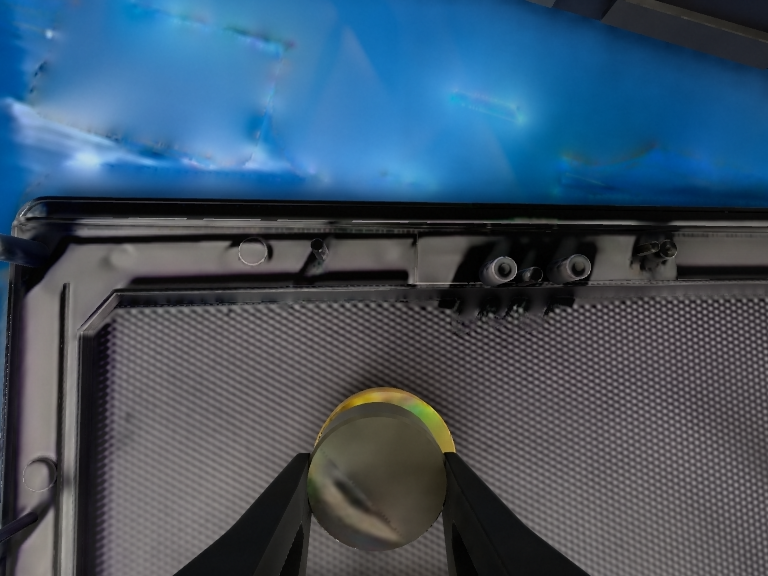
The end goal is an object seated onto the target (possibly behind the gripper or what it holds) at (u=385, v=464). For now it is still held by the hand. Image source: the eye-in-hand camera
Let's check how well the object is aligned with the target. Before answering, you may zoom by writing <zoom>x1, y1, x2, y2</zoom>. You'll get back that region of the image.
<zoom>200, 286, 490, 576</zoom>
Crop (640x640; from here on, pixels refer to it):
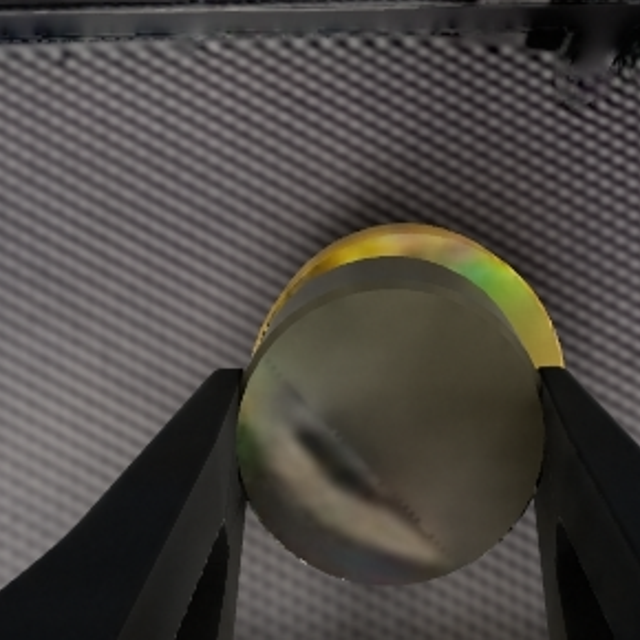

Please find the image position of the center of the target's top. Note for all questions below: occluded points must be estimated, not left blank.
[408, 394]

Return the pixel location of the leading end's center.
[389, 391]

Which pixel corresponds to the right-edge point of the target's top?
[566, 366]

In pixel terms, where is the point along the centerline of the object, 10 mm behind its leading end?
[391, 438]

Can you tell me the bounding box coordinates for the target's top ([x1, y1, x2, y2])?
[245, 230, 568, 563]

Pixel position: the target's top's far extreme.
[433, 561]

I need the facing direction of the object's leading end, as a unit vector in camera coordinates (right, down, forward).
[-0.03, -0.08, 1.00]

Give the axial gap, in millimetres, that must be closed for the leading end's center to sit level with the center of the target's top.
9 mm

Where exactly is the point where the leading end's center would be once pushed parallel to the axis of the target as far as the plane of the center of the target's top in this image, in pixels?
[386, 366]

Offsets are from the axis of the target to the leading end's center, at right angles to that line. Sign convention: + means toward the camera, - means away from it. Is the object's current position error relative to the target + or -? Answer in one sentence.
The error is +.

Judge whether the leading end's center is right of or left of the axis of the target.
Left

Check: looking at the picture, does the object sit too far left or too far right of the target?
Too far left

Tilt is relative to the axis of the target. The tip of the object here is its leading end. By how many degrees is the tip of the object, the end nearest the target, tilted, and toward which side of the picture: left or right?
3° to the right

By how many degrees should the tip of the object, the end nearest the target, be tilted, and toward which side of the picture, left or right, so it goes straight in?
3° to the left

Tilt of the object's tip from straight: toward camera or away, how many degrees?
Toward, 9°

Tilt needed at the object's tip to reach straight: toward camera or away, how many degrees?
Away, 9°
